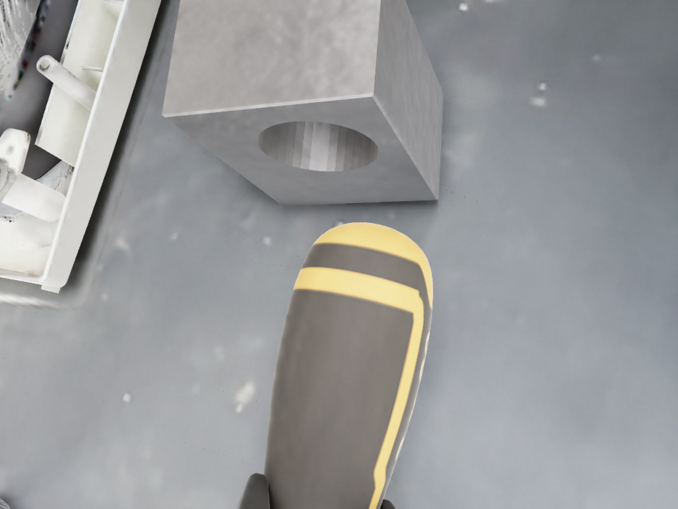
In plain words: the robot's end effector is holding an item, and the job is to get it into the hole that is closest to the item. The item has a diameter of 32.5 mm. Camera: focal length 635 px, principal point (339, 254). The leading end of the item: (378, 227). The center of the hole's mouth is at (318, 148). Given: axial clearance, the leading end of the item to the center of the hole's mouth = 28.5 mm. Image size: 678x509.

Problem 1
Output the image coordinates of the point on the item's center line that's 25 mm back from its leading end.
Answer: (354, 333)
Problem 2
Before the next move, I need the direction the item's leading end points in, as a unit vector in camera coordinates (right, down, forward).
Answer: [0.23, -0.95, 0.19]
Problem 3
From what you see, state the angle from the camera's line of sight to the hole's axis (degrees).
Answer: 67°
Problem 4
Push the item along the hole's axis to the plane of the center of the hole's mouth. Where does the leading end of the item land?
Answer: (386, 115)
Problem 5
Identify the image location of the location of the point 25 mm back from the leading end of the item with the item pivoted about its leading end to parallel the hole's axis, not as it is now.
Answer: (371, 335)
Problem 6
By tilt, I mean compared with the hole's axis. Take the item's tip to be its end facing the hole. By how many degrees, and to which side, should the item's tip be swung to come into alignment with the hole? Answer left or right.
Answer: 9 degrees, left
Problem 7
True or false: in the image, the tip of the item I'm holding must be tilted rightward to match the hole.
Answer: False
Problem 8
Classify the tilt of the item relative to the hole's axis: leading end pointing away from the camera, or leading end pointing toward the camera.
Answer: toward
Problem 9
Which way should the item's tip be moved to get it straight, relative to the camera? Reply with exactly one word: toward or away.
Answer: away
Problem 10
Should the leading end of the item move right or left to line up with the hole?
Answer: left
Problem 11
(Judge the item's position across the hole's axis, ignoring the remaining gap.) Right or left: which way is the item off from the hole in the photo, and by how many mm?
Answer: Right, 17.0 mm
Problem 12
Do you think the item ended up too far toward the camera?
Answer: Yes
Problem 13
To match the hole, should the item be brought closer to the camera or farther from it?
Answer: Farther
